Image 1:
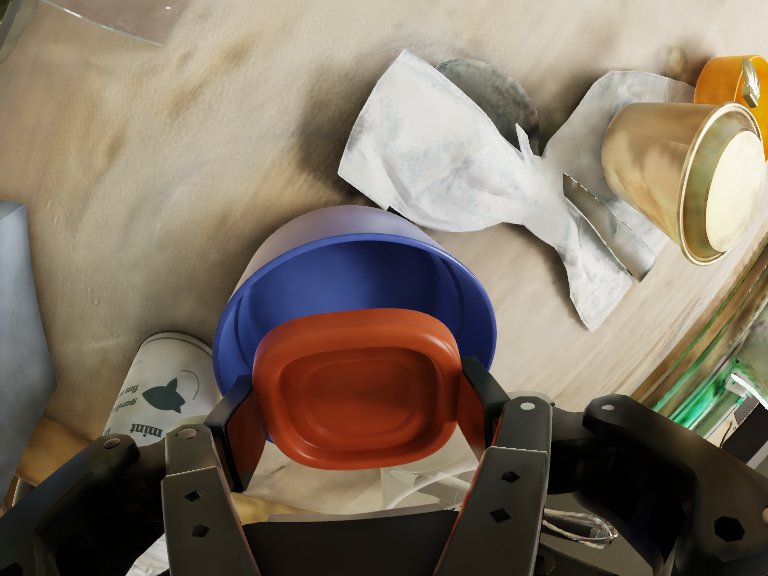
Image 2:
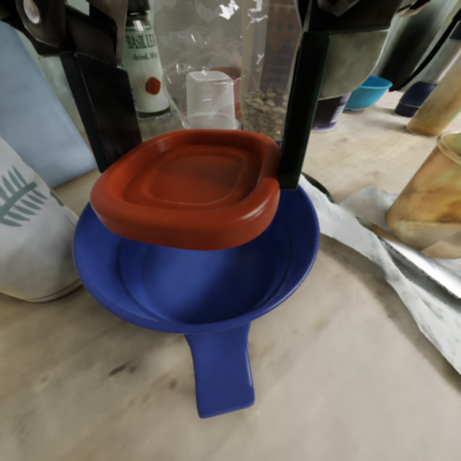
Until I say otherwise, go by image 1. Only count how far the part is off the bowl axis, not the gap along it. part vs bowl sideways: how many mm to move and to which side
2 mm, right
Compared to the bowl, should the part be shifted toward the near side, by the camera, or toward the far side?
Toward the far side, 1 mm.
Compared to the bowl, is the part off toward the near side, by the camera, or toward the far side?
Toward the near side, 1 mm.
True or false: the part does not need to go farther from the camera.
False
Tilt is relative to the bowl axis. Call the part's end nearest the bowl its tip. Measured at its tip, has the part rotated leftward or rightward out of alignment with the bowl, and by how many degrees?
Rightward, 6.0°
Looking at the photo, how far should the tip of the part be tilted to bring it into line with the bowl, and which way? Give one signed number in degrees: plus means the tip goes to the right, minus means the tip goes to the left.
-6.0°
